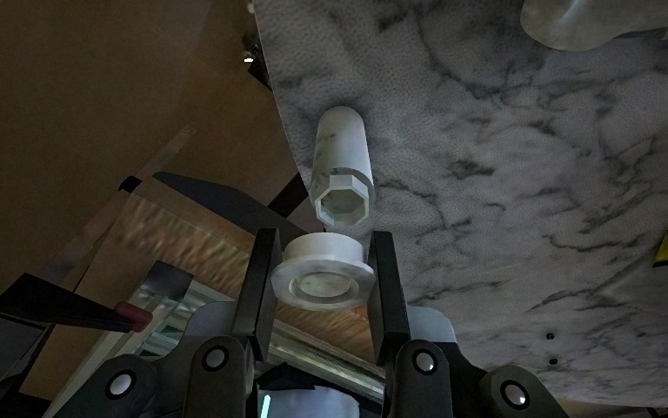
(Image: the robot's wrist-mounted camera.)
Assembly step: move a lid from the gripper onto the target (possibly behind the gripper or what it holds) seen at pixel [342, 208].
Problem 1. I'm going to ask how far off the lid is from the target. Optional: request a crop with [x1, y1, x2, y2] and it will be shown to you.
[240, 150, 400, 310]
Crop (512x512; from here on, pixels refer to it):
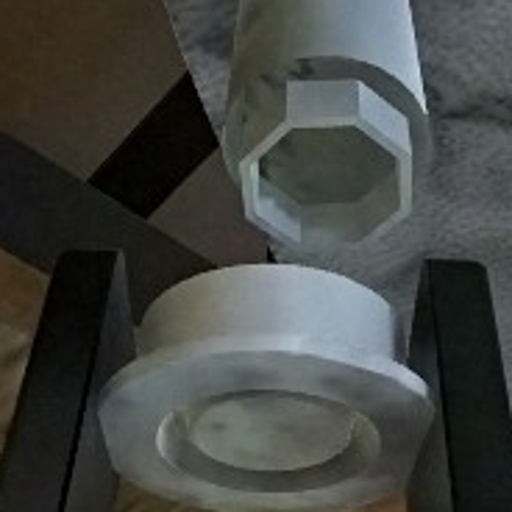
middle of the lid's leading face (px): (272,340)
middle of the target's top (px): (326,187)
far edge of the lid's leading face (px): (274,405)
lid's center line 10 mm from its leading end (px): (269,425)
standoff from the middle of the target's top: 25.6 mm
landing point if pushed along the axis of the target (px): (279,193)
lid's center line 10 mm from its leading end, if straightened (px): (269,414)
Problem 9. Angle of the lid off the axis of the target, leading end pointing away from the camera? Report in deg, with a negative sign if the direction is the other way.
-11
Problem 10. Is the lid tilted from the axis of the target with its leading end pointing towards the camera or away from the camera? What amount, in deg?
11° towards
